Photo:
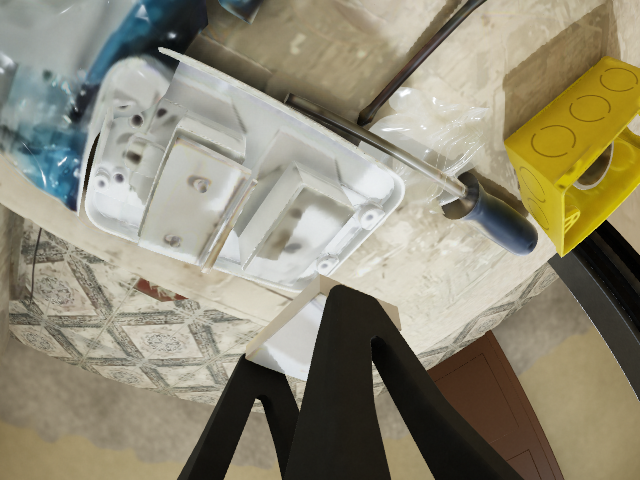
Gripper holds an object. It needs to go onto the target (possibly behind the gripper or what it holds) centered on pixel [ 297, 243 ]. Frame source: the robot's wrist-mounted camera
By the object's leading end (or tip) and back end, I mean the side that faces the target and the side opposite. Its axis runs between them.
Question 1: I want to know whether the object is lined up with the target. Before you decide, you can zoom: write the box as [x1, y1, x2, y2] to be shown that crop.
[160, 110, 460, 410]
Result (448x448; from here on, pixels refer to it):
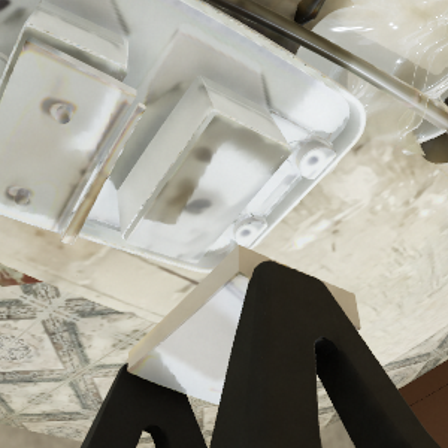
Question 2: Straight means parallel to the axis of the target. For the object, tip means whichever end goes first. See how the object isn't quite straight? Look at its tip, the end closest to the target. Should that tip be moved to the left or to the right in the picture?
Left
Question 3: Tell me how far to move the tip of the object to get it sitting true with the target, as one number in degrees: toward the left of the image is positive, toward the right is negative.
12°
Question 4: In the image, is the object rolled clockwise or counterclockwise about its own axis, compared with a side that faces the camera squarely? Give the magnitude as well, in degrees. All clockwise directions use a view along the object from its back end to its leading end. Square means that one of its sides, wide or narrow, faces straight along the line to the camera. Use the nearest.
Clockwise, 31°
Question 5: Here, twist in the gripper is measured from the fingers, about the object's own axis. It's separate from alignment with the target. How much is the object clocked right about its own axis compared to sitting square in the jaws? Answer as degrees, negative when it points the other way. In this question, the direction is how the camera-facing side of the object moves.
-6
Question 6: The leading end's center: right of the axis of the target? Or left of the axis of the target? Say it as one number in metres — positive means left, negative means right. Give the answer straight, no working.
0.0008
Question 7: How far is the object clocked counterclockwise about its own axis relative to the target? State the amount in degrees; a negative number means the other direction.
3
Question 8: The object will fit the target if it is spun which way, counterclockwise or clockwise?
clockwise
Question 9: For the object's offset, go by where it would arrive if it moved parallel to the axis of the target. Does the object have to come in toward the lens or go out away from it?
in
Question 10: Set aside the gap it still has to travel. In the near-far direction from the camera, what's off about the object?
It's too far from the camera.
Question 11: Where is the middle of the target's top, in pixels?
(205, 198)
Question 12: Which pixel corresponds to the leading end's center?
(231, 328)
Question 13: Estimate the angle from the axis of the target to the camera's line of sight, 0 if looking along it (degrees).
43°
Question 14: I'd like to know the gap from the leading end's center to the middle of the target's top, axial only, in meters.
0.0354 m
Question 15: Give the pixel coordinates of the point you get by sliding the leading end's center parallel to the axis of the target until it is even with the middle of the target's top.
(204, 211)
